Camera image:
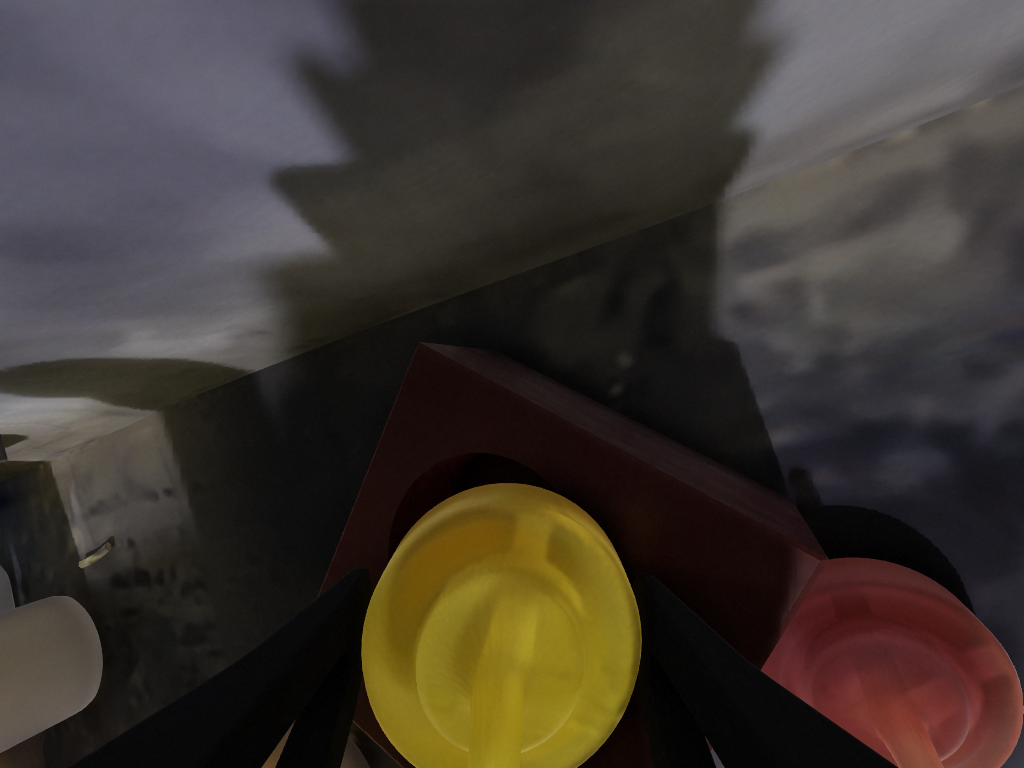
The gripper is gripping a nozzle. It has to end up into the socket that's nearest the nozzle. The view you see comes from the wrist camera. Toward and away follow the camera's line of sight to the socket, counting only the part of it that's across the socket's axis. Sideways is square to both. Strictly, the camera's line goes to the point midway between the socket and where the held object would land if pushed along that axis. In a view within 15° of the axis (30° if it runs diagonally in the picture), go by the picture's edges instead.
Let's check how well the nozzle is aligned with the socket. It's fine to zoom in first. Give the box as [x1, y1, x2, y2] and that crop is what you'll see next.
[240, 208, 800, 768]
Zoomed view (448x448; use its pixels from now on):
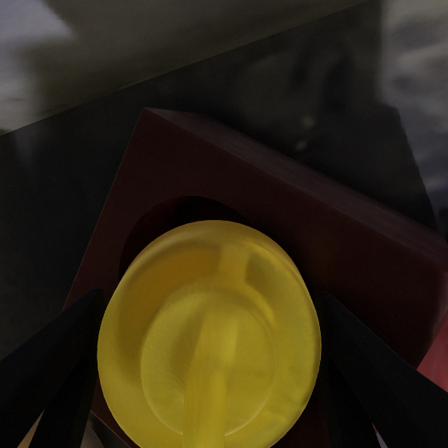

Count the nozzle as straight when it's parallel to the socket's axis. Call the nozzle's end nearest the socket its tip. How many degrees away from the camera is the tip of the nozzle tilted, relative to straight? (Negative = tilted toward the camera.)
16°

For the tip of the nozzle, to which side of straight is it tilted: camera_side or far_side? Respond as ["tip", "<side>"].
["tip", "far_side"]

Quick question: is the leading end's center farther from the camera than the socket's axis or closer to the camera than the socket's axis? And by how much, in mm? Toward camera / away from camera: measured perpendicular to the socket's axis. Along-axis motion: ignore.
7 mm closer

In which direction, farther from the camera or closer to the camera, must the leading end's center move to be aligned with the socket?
farther

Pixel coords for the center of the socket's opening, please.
(192, 289)

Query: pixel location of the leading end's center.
(210, 321)

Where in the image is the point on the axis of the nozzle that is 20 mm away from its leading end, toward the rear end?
(208, 365)

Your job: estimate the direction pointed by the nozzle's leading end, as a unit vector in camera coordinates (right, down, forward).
[0.01, -0.02, 1.00]

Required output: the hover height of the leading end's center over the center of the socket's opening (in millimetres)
13

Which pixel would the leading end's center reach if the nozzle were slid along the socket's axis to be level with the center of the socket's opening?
(227, 302)
